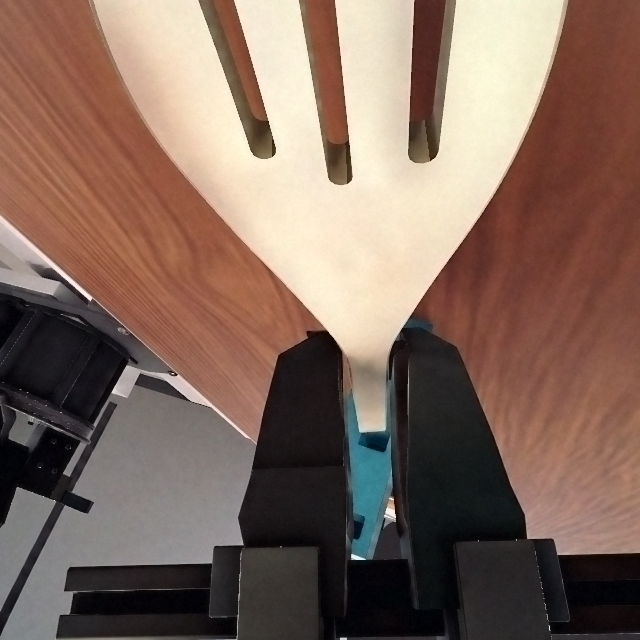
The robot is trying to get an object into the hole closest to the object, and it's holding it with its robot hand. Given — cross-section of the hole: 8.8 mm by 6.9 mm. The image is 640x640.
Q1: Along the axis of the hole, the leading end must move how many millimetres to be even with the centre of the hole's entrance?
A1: Can't tell exactly when looking along the axis: about 6 to 24 mm. A side view would help.
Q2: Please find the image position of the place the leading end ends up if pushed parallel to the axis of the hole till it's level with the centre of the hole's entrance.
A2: (374, 438)
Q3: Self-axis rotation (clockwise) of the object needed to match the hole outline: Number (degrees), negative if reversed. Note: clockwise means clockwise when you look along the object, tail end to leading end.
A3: 20
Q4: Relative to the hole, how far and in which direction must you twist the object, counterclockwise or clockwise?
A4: Twist it 20° clockwise.
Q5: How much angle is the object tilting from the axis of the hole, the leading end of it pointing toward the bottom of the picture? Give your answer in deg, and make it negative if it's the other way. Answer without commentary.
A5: -4
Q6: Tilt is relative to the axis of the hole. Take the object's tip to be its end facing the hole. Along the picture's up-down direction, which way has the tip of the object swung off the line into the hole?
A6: Upward
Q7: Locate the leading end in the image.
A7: (371, 422)
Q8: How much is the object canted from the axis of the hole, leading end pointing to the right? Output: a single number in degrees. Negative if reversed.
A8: -1
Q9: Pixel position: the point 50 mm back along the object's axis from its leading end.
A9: (365, 369)
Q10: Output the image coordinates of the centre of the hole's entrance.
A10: (374, 438)
